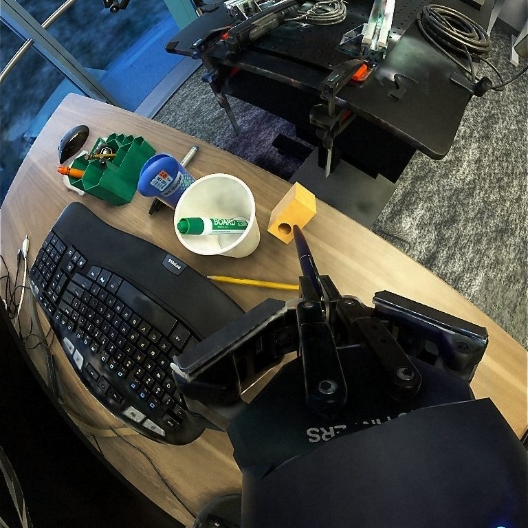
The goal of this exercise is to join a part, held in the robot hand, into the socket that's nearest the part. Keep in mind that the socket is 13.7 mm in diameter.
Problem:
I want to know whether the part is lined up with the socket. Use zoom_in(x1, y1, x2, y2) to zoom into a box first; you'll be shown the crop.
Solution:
zoom_in(250, 180, 350, 280)
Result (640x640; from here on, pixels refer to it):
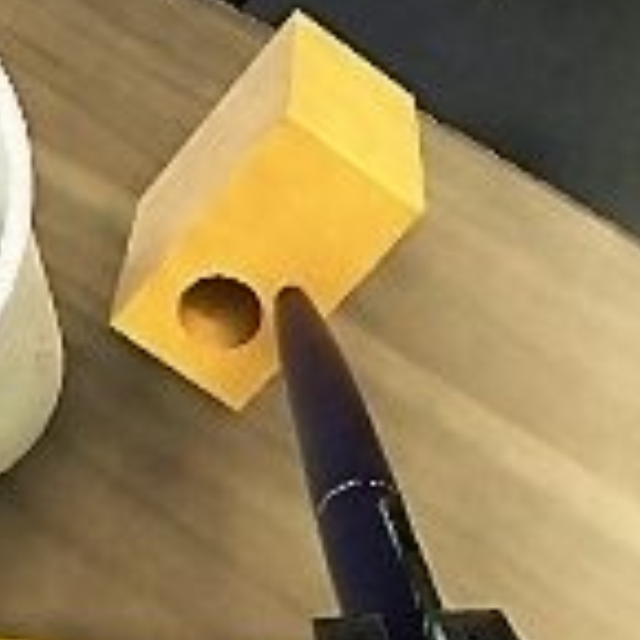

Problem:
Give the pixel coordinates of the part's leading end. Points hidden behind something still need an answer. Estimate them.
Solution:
(291, 300)

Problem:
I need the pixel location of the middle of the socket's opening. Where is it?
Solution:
(219, 313)

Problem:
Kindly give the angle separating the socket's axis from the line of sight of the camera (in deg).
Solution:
28.9°

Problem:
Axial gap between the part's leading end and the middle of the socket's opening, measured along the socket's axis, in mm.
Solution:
8.1 mm

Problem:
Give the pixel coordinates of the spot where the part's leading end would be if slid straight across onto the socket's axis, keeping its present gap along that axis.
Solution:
(216, 338)

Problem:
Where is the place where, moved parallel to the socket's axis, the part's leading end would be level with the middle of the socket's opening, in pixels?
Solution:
(293, 276)

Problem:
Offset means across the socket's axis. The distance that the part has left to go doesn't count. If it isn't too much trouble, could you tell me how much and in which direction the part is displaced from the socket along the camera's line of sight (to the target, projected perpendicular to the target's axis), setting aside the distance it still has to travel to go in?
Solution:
8.1 mm toward the camera

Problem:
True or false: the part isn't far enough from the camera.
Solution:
True

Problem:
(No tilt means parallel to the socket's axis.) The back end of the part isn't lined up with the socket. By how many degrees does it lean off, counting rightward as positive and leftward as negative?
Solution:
+7.8°

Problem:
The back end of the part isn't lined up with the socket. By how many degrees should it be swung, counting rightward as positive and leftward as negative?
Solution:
-7.8°

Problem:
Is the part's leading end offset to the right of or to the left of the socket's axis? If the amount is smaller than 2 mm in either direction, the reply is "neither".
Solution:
Right

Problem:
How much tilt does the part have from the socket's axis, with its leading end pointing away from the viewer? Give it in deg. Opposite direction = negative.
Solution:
7.7
